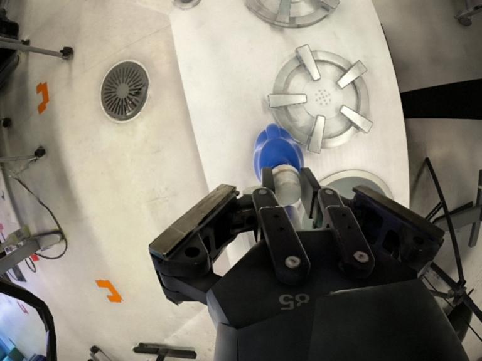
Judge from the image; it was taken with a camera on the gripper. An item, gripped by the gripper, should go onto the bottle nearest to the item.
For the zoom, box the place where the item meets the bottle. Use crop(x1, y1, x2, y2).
crop(220, 140, 320, 240)
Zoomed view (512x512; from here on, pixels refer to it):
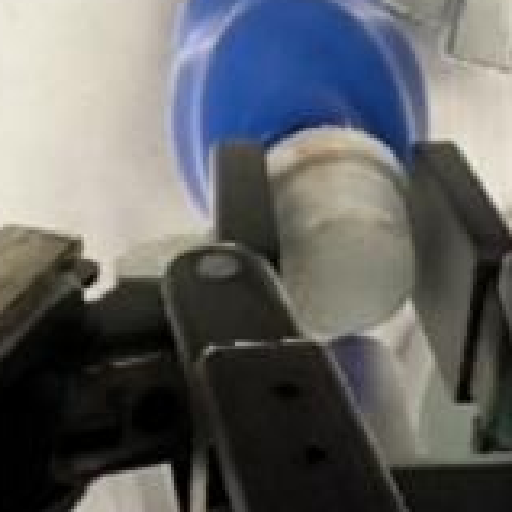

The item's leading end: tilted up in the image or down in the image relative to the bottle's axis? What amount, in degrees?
Up, 13°

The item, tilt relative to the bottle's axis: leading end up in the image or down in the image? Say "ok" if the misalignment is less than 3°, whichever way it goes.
Up

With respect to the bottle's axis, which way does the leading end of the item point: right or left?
Left

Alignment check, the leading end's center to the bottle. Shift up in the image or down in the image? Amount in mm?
0 mm
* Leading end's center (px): (326, 200)
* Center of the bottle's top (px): (314, 171)
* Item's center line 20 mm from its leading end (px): (344, 265)
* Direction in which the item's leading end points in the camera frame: [0.04, -0.45, 0.89]
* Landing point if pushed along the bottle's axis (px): (318, 173)
